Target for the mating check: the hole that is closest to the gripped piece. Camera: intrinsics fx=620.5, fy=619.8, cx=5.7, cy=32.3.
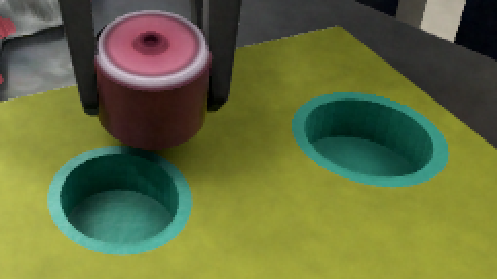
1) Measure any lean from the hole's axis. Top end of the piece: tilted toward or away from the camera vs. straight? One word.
toward

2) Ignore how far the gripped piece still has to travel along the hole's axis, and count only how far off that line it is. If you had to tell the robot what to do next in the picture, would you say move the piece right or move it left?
I'd say move it left.

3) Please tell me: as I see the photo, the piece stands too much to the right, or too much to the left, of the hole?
Too much to the right

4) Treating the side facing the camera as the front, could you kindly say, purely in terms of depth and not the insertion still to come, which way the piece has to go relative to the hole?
Toward the front
